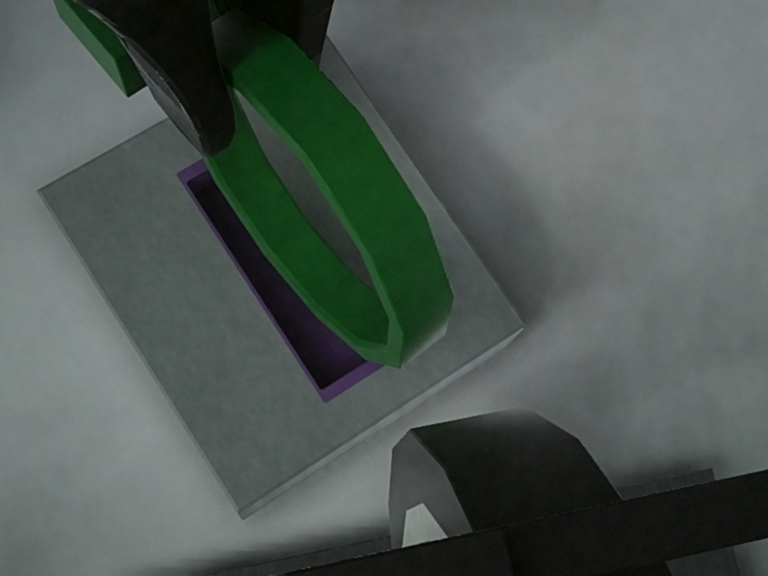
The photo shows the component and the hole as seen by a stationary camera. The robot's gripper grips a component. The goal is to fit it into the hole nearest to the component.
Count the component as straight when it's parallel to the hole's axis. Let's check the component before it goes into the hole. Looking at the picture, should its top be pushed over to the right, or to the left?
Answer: Right
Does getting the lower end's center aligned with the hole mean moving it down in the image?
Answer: no
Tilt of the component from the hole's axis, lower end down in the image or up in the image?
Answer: down
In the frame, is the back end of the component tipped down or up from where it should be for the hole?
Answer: up
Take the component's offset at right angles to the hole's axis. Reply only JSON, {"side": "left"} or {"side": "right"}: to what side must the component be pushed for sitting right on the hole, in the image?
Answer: {"side": "left"}
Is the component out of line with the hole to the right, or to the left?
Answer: right
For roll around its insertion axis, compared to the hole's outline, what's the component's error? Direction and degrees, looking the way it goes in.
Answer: Counterclockwise 5°
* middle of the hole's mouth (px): (283, 265)
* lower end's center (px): (311, 271)
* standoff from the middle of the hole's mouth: 15 mm
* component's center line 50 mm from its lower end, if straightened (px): (319, 200)
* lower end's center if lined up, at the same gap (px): (283, 248)
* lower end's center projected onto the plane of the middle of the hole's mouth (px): (309, 287)
